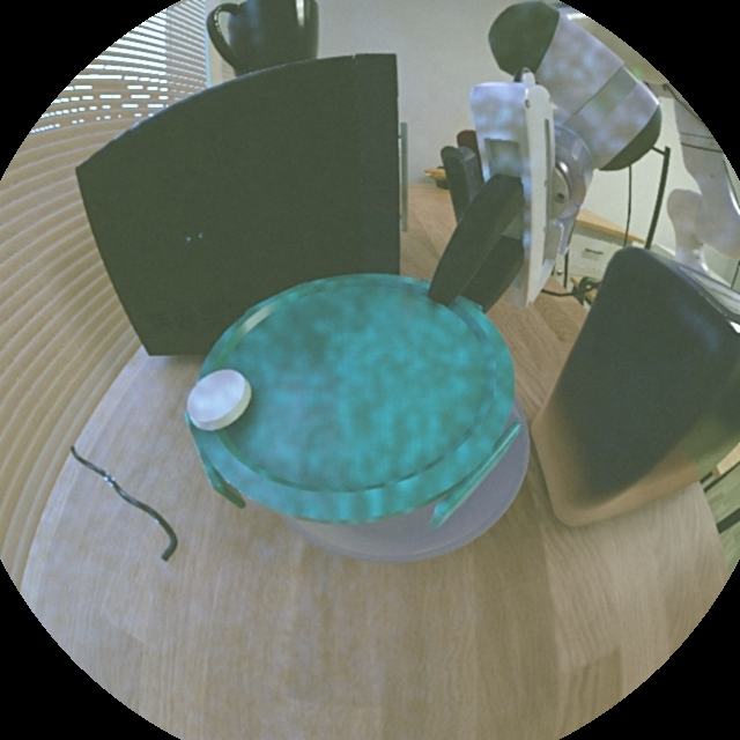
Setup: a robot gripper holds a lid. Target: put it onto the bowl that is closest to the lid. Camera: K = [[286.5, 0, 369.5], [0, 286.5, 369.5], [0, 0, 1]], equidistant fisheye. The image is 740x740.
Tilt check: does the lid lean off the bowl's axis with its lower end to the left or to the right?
Right
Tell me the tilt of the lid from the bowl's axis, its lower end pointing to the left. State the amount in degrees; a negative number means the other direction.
-2
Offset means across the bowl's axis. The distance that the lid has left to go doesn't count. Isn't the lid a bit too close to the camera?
No
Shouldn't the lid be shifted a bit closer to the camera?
Yes
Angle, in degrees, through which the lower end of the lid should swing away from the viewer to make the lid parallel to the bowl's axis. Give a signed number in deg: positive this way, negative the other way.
-3
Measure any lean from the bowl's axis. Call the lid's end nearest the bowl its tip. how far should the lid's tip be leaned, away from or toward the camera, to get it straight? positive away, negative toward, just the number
-3°
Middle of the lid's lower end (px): (352, 386)
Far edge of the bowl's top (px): (380, 329)
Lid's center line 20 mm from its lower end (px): (347, 356)
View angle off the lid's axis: 42°
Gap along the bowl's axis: 8.1 mm
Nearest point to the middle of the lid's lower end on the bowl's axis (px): (391, 402)
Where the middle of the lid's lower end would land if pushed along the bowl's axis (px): (353, 397)
